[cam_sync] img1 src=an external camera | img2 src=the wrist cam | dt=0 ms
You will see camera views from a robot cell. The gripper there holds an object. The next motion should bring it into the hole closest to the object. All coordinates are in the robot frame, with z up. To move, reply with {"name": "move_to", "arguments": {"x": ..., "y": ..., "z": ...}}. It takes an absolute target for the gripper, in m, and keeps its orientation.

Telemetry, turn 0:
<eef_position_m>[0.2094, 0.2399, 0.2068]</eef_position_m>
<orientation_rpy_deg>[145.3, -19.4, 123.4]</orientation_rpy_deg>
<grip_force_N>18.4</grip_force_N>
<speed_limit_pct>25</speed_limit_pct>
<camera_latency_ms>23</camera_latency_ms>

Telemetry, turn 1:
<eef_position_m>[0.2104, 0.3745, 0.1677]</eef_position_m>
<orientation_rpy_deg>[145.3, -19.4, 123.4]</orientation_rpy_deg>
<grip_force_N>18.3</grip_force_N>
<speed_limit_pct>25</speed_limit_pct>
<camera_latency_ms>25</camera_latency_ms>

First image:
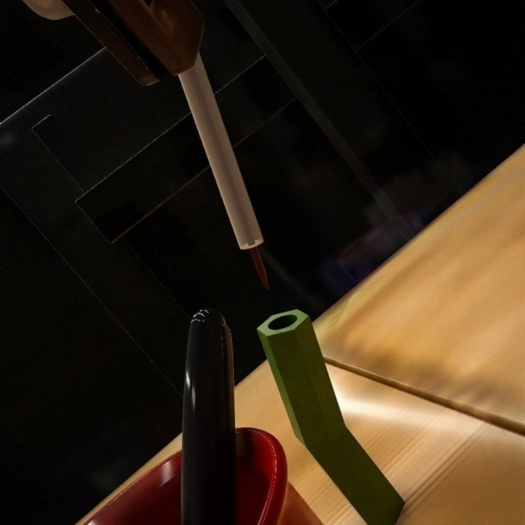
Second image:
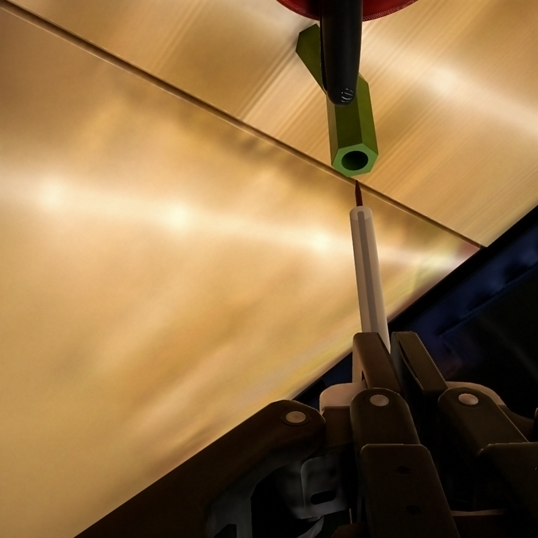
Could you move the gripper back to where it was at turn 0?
{"name": "move_to", "arguments": {"x": 0.2094, "y": 0.2399, "z": 0.2068}}
